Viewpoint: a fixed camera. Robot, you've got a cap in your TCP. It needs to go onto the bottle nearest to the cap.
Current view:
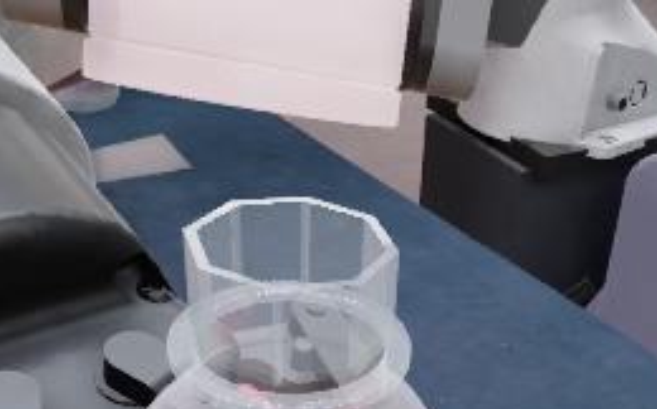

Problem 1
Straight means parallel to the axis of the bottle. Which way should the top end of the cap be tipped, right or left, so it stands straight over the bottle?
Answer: It should be tipped left.
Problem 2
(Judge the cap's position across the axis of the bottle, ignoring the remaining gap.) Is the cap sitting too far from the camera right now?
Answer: No
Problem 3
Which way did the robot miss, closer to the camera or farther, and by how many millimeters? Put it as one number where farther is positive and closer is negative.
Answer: -7.4 mm
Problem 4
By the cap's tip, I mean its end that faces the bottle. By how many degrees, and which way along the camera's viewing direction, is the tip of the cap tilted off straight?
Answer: 17° toward the camera
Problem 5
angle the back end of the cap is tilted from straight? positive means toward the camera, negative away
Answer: -17°
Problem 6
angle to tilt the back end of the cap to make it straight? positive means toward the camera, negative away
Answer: +17°
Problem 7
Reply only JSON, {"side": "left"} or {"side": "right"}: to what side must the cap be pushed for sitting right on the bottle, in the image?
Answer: {"side": "right"}
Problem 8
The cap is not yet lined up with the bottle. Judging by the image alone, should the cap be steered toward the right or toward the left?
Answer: Toward the right
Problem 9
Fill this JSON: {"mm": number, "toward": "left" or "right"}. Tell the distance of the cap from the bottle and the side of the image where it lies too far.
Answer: {"mm": 4.8, "toward": "left"}
